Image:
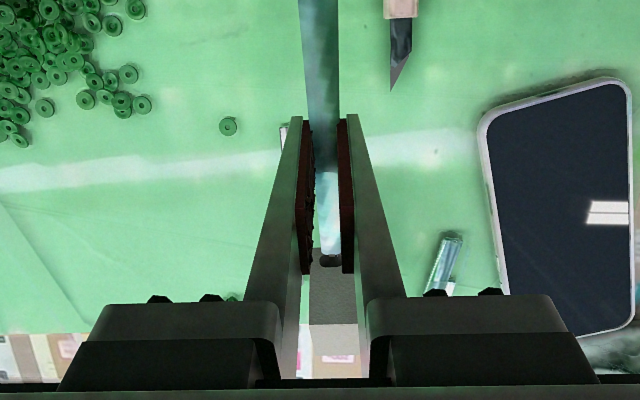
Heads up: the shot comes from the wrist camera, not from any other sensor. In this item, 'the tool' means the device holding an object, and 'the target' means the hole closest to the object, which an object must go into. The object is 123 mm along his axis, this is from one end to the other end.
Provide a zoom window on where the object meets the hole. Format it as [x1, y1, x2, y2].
[290, 200, 390, 300]
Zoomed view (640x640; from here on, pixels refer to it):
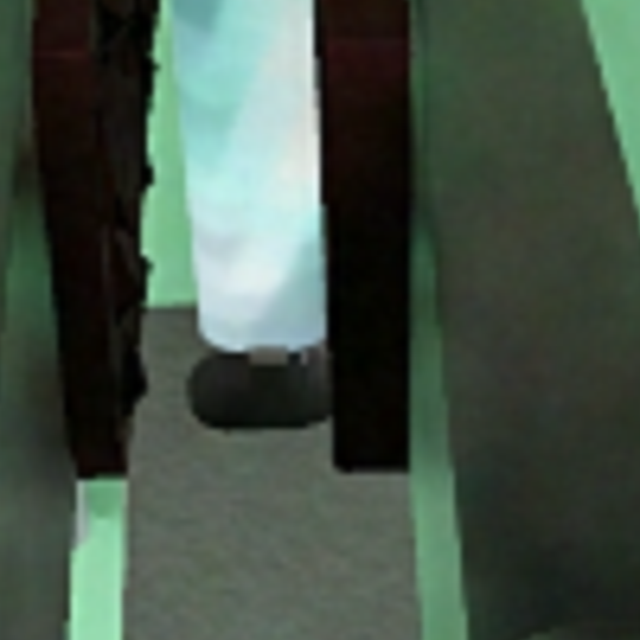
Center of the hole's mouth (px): [264, 389]
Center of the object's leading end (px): [266, 326]
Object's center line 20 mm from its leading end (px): [257, 167]
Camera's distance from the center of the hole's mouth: 19.2 cm
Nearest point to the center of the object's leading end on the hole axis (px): [256, 293]
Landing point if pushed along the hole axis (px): [272, 420]
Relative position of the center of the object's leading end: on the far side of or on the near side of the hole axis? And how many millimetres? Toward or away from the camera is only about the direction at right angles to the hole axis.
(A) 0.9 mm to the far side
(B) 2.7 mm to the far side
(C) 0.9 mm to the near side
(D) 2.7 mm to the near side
D
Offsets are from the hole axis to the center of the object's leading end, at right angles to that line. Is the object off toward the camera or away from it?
toward
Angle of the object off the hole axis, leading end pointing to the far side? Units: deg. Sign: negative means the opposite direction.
0
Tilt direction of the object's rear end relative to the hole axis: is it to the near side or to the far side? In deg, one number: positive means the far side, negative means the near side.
0
